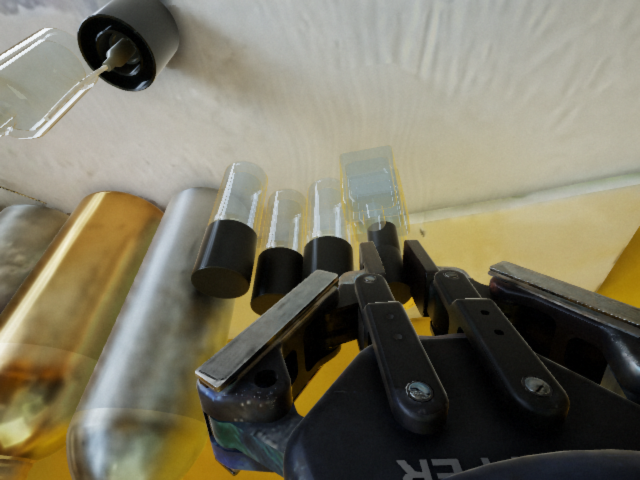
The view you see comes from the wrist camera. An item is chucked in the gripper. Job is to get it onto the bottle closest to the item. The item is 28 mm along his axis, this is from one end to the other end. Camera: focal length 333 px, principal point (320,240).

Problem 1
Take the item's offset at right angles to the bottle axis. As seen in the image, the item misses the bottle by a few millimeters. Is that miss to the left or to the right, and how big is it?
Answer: To the right, 2 mm

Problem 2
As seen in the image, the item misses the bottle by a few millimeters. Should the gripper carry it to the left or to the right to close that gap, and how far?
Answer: To the left, 2 mm

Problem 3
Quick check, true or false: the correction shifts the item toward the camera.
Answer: True

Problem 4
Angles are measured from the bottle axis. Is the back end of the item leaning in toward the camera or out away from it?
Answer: toward

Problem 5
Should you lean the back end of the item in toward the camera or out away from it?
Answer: away

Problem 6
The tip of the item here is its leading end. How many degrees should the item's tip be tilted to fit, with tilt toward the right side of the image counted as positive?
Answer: 4.2°
